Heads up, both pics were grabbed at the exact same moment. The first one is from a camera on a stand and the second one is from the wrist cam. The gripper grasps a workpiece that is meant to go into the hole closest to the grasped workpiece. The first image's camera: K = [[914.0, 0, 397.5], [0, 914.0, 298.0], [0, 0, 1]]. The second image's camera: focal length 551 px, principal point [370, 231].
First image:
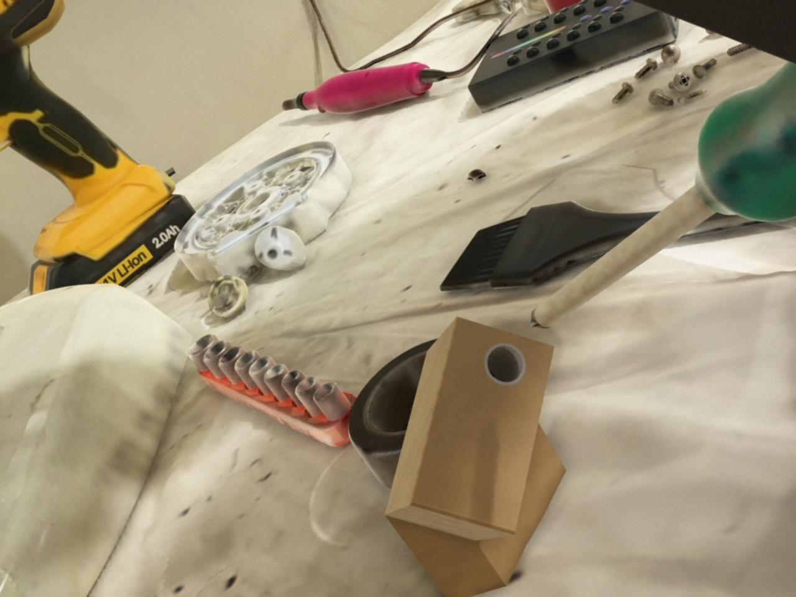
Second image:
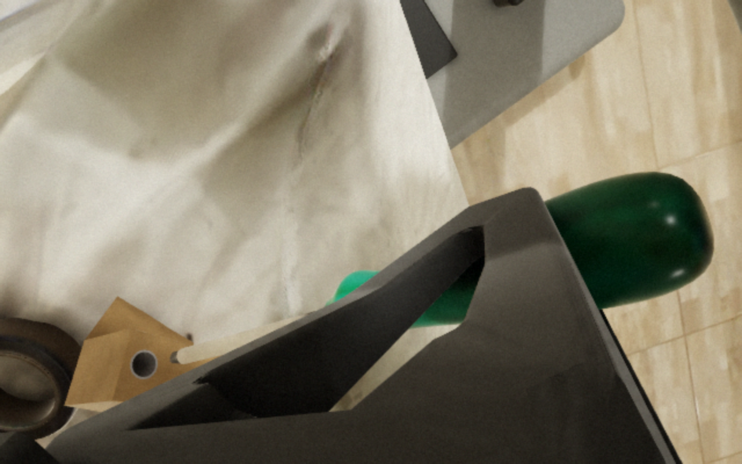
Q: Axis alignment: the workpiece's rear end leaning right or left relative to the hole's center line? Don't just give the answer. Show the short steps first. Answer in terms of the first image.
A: Leading end at [533, 324]
50 mm back along its center line: [646, 242]
If it were straight, that would be at [632, 241]
The difference has a component of 14.9 px right
At about 6.09 px/mm, that's 14.9 / 6.09 = 2.4 mm
Its rear end leans asin(2.4 / 50) = 3° that way, so its leading end points left
Answer: Right
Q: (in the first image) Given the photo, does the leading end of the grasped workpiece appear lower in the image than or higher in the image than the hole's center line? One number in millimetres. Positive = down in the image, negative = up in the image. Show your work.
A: Leading end at [533, 324], hole at [505, 364]
Gap along the axis ≈ 22.7 mm
Pushed straight in, it lands at [503, 349]
Its miss has a component of 14.3 px up in the image
Scale that way ≈ 4.25 px/mm
Offset = 14.3 / 4.25 = 3.4 mm
Answer: -3.4
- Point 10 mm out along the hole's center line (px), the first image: [517, 354]
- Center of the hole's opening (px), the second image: [144, 364]
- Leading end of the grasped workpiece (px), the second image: [171, 359]
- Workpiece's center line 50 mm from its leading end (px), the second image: [276, 331]
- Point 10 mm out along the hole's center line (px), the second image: [159, 361]
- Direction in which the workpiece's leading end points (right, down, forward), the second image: [-0.76, 0.28, 0.59]
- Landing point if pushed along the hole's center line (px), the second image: [134, 365]
